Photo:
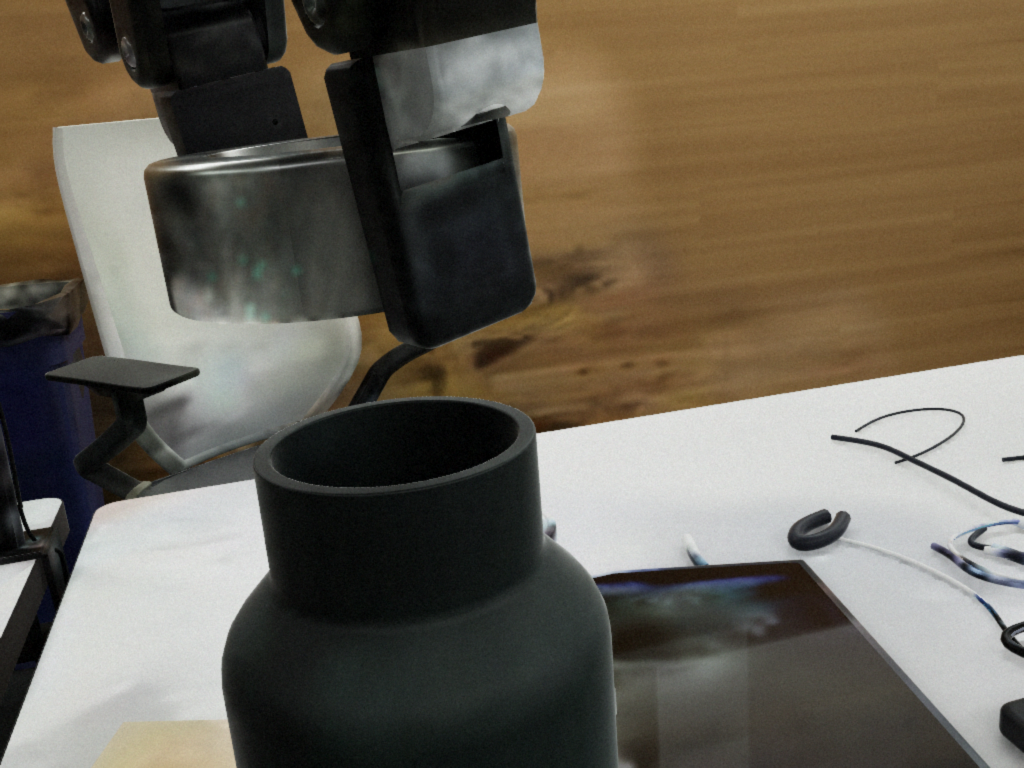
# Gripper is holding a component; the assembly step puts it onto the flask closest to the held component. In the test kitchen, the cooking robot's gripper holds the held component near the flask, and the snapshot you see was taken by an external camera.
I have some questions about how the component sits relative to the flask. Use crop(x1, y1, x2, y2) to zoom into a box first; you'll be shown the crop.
crop(120, 160, 650, 690)
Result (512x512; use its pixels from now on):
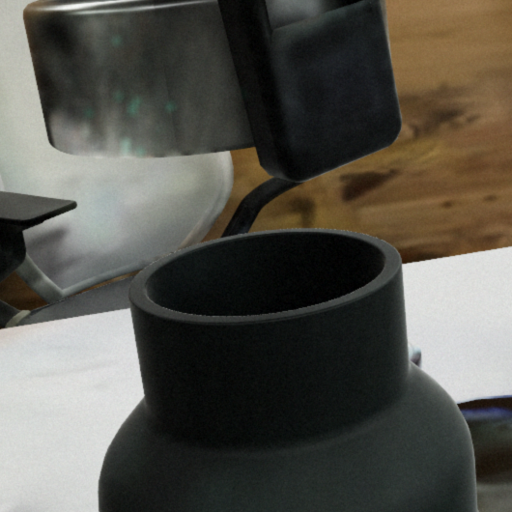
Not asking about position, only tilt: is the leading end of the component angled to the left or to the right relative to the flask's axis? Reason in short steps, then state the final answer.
Leading end at (225, 116)
10 mm back along its center line: (216, 56)
If it were straight, that would be at (218, 56)
The difference has a component of 1.6 px to the left
At about 6.18 px/mm, that's 1.6 / 6.18 = 0.3 mm
Its tail end leans asin(0.3 / 10) = 2° that way, so its leading end points to the right
Final answer: Right
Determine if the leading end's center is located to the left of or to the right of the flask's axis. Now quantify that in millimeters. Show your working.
Leading end at (225, 116), flask at (266, 268)
Gap along the axis ≈ 28.7 mm
Pushed straight on, it lands at (246, 277)
Its miss has a component of 21.2 px to the left
Scale that way ≈ 5.69 px/mm
Offset = 21.2 / 5.69 = 3.7 mm
Final answer: Left, 3.7 mm
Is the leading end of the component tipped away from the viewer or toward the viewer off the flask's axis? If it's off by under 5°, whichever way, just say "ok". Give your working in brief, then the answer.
If it were straight, the component would be seen about 80° from end-on
It's seen about 80° from end-on
Its tail end leans 80 - 80 = 0°
Final answer: ok
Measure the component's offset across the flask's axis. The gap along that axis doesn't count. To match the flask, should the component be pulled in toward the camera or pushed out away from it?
Pushed out
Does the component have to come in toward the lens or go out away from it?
out
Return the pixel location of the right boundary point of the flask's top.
(400, 251)
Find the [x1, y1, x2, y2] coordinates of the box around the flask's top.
[126, 226, 400, 322]
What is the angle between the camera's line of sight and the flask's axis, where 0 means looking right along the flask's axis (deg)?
71°
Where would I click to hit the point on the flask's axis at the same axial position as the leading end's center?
(247, 110)
